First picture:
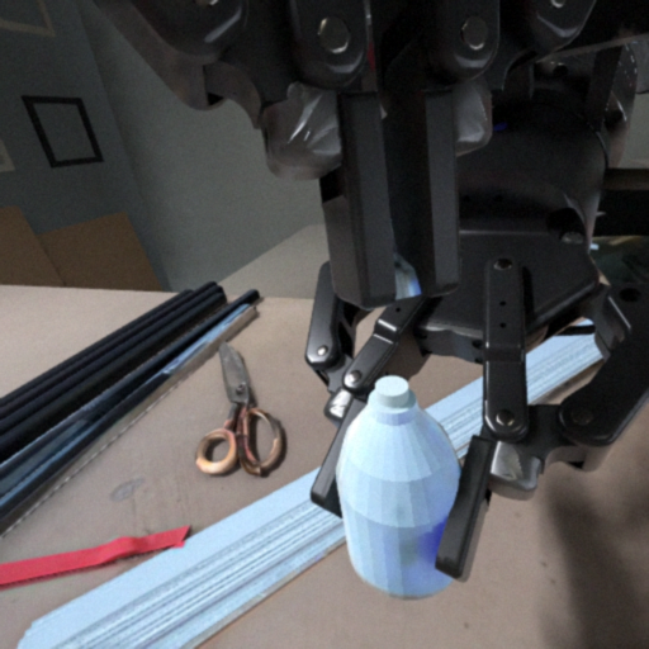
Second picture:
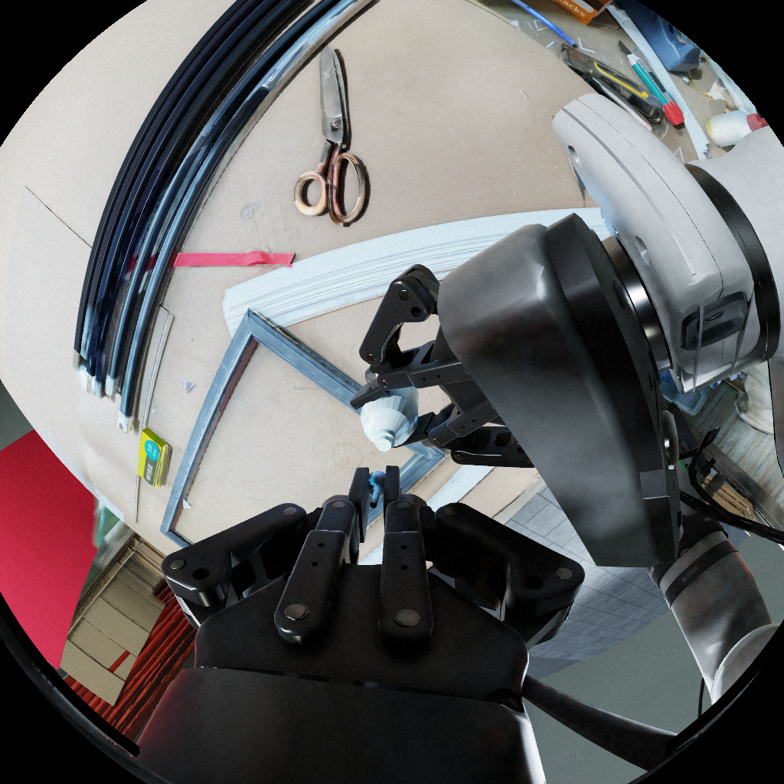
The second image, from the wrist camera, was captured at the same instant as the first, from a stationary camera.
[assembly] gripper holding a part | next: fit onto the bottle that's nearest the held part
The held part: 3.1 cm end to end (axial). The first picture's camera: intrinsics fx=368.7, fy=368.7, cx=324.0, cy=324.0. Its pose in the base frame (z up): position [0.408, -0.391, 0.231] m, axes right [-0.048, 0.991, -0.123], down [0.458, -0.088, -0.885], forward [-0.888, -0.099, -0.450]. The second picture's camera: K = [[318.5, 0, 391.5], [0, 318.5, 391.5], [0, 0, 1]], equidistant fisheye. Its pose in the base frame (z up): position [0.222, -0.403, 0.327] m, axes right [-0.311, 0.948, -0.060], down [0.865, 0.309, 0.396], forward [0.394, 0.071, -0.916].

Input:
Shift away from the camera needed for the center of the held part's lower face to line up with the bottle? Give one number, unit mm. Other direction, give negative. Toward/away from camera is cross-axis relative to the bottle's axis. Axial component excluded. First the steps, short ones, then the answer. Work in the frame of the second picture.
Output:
The second picture: leading end at (378, 482), bottle at (383, 445)
The first picture: leading end at (393, 298), bottle at (391, 385)
Let g be the gap along the axis, d the offset away from the second picture's camera, and s the offset to the right in the second picture
s ≈ 0.0 mm
In the second picture it looks 20.1 mm out along the axis: 0.55 g + 0.84 d = 20.1
In the first picture it looks 19.3 mm out along the axis: 0.8 g - 0.58 d + 0.15 s = 19.3
Solving: g = 28.1 mm, d = 5.5 mm
Answer: -5.5
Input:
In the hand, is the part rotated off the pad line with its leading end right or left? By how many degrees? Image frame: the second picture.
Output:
right, 1 deg
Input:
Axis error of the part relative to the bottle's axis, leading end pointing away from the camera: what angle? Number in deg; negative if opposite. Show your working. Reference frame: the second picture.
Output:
Leading end at (378, 482)
30 mm back along its center line: (372, 503)
If it were straight, that would be at (371, 523)
The difference has a component of 17.1 px toward the camera
At about 1.53 px/mm, that's 17.1 / 1.53 = 11.2 mm
Its rear end leans asin(11.2 / 30) = 22° that way, so its leading end points away from the camera
Answer: 22
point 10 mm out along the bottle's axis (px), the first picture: (389, 354)
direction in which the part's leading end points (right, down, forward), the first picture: [0.20, 0.98, 0.09]
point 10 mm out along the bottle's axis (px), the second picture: (382, 454)
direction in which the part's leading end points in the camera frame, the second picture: [0.04, -0.02, 1.00]
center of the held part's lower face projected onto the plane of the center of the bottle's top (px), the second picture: (382, 452)
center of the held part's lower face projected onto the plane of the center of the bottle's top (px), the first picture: (397, 398)
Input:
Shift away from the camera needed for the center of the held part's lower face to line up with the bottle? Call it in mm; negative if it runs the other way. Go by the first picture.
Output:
5.4
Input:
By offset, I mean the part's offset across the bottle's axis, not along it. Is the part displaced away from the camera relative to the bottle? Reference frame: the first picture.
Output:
No
